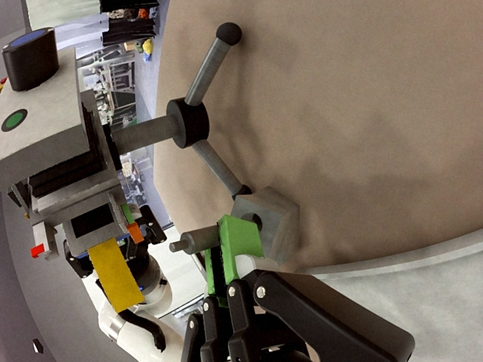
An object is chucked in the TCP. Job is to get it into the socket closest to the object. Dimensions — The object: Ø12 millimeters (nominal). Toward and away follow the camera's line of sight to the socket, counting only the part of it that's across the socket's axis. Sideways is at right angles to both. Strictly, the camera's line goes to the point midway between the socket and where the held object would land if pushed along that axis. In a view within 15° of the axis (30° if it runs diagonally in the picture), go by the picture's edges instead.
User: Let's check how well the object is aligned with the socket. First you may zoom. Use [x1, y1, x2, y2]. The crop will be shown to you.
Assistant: [200, 170, 300, 270]
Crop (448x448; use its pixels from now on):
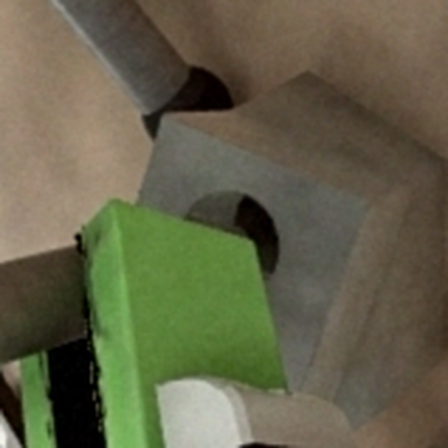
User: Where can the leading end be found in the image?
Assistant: [238, 240]
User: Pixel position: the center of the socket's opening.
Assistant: [228, 244]
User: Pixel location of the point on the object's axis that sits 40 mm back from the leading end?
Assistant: [60, 296]
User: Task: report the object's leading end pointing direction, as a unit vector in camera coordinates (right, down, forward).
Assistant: [0.60, -0.02, 0.80]
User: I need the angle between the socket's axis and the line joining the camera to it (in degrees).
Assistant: 27°
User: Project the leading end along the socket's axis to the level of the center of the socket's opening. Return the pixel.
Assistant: [243, 239]
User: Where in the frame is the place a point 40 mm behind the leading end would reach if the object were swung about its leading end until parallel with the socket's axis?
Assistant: [98, 285]
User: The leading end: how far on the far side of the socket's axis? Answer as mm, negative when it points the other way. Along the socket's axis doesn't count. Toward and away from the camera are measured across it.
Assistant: -2.8
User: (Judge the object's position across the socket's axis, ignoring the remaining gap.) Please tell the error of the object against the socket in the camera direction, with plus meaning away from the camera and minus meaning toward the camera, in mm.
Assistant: -2.8 mm
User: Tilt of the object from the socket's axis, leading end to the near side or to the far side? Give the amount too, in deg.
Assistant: near side, 9°
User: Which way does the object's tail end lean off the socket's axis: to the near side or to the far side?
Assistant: far side
